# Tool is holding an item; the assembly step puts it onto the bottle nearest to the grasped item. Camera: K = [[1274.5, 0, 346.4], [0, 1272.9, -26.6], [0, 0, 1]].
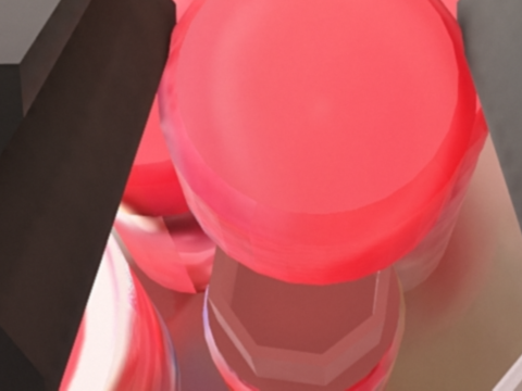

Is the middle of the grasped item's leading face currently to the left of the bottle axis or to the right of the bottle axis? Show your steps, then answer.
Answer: Leading end at (317, 143), bottle at (301, 271)
Gap along the axis ≈ 34.1 mm
Pushed straight on, it lands at (319, 225)
Its miss has a component of 17.6 px right
Scale that way ≈ 7.97 px/mm
Offset = 17.6 / 7.97 = 2.2 mm
=> right
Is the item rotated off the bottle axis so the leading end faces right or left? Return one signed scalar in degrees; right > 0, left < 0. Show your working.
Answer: Leading end at (317, 143)
20 mm back along its center line: (317, 73)
If it were straight, that would be at (316, 73)
The difference has a component of 0.9 px right
At about 11.37 px/mm, that's 0.9 / 11.37 = 0.1 mm
Its rear end leans asin(0.1 / 20) = 0° that way
=> 0
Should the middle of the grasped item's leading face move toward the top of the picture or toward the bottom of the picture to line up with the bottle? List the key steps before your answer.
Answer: Leading end at (317, 143), bottle at (301, 271)
Gap along the axis ≈ 34.1 mm
Pushed straight on, it lands at (319, 225)
Its miss has a component of 45.7 px toward the top of the picture
Scale that way ≈ 7.94 px/mm
Offset = 45.7 / 7.94 = 5.8 mm
=> down
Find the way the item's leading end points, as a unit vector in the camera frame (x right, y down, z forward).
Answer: [-0.02, 0.43, 0.90]
